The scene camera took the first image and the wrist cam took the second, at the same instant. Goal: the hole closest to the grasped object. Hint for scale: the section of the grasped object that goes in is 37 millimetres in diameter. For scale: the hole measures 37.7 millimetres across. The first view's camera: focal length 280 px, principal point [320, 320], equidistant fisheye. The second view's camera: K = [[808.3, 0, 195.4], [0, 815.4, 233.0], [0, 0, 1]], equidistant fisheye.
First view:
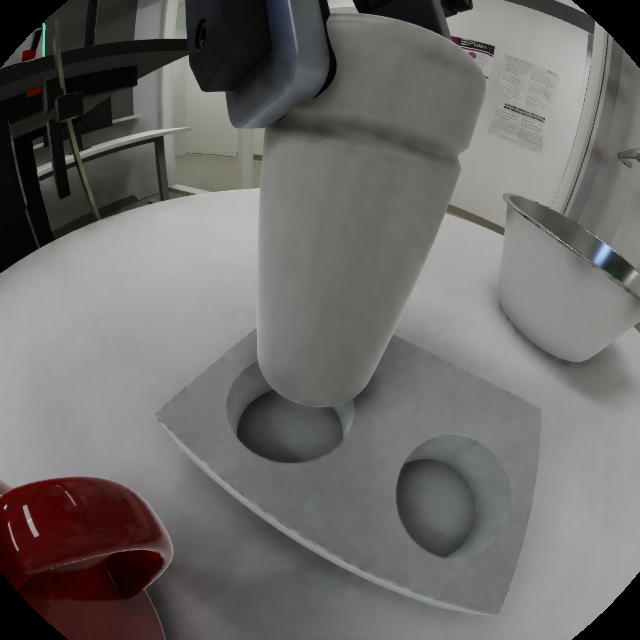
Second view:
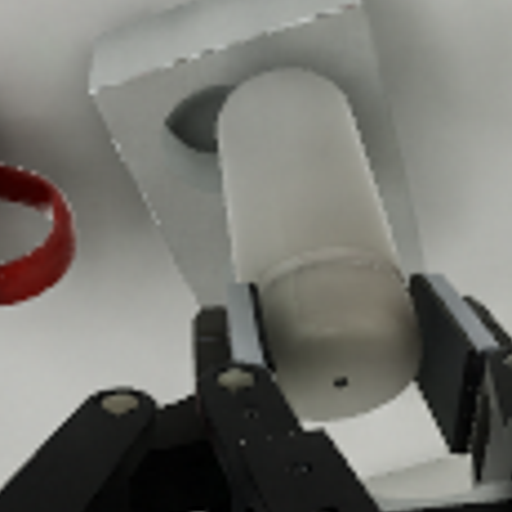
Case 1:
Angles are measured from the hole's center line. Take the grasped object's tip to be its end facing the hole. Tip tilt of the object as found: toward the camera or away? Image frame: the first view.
As found, the tip is tilted 2° away from the camera.
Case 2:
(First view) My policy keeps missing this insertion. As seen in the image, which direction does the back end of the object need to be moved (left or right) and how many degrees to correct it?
Left, 3 degrees
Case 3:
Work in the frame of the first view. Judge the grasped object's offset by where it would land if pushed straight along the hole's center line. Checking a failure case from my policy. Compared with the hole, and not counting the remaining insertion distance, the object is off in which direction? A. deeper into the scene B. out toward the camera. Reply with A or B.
A
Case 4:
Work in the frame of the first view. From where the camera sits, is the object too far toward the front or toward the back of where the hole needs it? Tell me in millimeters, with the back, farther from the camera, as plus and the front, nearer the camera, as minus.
+15.7 mm
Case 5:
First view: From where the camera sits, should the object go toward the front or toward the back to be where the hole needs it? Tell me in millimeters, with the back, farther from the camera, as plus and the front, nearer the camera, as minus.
-15.7 mm
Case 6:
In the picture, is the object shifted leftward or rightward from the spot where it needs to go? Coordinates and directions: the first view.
It's shifted rightward.
